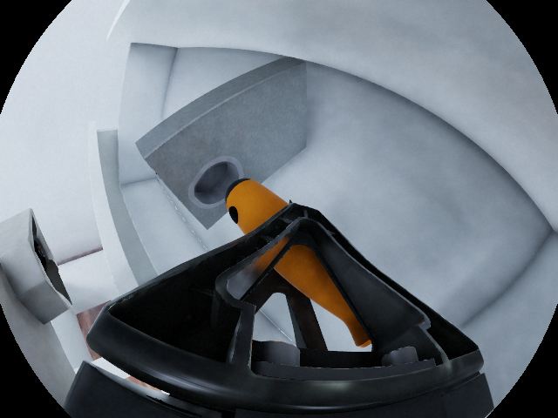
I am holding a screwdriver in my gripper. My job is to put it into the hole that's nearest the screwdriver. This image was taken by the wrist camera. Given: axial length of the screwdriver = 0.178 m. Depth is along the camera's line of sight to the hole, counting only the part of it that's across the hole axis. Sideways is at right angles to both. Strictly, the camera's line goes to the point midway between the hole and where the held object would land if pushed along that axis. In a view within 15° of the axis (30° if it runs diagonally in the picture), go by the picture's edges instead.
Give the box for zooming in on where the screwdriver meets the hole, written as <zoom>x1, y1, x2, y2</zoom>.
<zoom>140, 110, 350, 320</zoom>
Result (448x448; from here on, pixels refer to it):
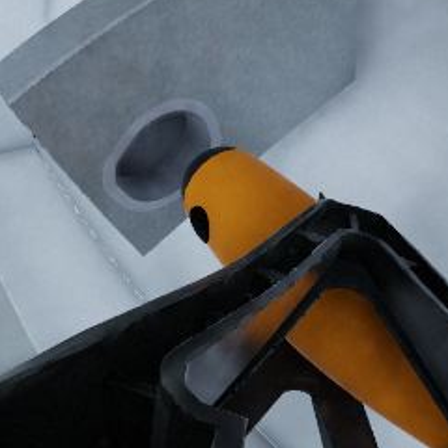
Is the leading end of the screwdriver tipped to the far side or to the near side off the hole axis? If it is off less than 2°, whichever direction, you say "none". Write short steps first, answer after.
If it were straight, the screwdriver would be seen about 55° from end-on
It's seen about 47° from end-on
Its rear end leans 55 - 47 = 8° to the near side, so its leading end points to the far side
=> far side
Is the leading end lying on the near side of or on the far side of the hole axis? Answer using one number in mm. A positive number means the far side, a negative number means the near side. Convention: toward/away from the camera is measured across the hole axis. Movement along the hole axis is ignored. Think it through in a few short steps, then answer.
Leading end at [209, 175], hole at [166, 158]
Gap along the axis ≈ 11.9 mm
Pushed straight in, it lands at [184, 151]
Its miss has a component of 8.4 px to the far side
Scale that way ≈ 2.37 px/mm
Offset = 8.4 / 2.37 = 3.5 mm
=> 3.5
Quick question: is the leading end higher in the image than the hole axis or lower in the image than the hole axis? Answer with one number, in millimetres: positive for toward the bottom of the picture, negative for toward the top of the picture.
-4.6
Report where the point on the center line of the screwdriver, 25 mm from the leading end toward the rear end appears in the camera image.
[267, 233]
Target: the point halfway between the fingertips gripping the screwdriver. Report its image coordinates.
[325, 276]
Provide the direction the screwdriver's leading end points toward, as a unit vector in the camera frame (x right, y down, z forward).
[-0.64, -0.57, 0.51]
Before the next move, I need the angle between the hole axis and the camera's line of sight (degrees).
49
